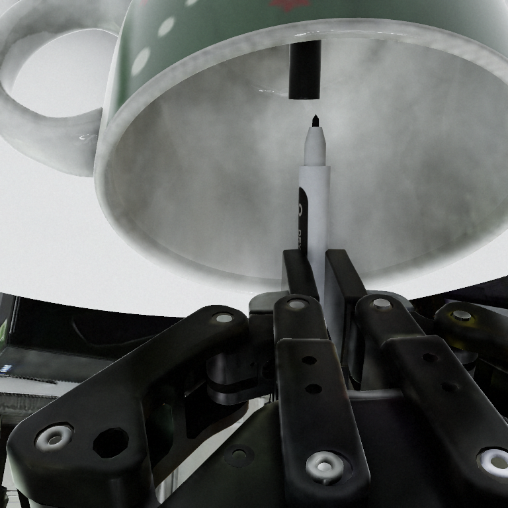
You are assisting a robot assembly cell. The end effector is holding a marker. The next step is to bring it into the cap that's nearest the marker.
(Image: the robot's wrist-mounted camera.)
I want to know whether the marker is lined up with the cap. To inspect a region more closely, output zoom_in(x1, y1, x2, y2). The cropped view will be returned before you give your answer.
zoom_in(260, 70, 390, 200)
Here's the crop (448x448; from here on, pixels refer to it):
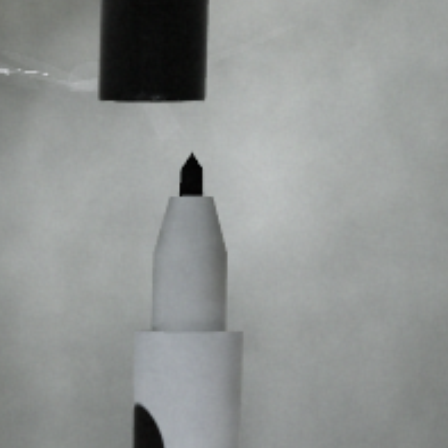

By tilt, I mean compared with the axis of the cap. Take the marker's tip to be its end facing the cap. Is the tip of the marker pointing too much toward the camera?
No

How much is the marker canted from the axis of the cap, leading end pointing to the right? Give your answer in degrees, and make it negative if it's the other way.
-1

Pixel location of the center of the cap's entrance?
(151, 101)

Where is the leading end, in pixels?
(192, 151)

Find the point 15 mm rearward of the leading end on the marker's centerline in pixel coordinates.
(188, 320)

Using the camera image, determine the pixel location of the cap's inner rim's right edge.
(191, 101)

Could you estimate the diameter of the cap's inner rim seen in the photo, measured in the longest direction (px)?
79

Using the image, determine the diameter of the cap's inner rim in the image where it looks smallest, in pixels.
2

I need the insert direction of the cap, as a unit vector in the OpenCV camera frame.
[0.00, -0.96, -0.27]

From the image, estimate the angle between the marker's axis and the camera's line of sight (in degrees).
86

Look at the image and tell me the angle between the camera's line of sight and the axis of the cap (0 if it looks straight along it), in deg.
89

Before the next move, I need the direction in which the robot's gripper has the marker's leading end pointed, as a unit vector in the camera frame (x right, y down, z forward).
[0.00, -0.98, -0.19]

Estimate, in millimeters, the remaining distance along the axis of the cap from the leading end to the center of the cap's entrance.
4.5 mm

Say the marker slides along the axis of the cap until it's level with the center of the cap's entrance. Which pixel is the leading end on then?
(193, 99)

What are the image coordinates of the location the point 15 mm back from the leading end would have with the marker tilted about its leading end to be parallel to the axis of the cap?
(187, 319)

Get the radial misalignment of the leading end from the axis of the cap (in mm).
8.3
